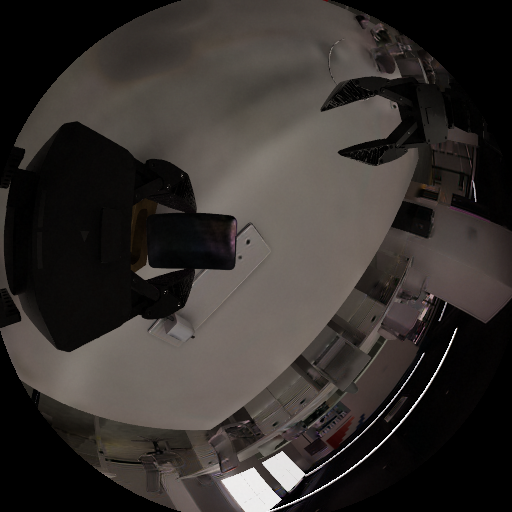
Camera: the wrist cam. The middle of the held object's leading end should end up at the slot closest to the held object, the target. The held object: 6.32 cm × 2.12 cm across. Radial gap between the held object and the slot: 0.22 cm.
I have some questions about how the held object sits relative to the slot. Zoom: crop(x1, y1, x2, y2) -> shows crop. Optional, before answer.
crop(70, 160, 250, 340)
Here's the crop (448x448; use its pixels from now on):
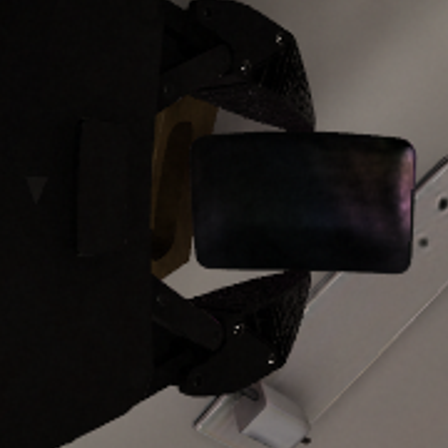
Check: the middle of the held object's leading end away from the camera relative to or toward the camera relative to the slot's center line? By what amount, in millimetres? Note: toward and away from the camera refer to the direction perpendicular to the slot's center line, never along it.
Unclear from this view: somewhere between 6.0 mm toward and 7.0 mm away. I'd look again from closer, or from another side.
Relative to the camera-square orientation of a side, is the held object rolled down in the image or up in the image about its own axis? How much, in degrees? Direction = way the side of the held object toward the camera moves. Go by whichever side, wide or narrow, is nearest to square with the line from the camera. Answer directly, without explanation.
Down, 10.1°
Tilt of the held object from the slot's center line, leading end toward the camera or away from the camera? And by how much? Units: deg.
Away, 1.4°
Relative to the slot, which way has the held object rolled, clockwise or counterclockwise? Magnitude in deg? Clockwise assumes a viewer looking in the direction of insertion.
Counterclockwise, 0.3°
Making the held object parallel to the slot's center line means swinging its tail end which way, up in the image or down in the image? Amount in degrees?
Down, 13.8°
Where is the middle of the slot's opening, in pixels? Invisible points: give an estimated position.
(170, 191)
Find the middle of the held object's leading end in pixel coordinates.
(193, 200)
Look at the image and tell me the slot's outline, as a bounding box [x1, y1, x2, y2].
[150, 120, 192, 259]
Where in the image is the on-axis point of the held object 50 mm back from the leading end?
(293, 202)
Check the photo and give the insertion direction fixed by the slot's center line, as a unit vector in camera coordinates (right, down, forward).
[-0.95, -0.27, -0.18]
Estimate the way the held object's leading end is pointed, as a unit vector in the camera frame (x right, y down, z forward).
[-0.99, -0.03, -0.17]
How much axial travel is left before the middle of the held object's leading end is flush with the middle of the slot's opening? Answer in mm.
13.3 mm
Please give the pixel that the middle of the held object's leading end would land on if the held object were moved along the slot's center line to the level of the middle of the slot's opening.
(170, 193)
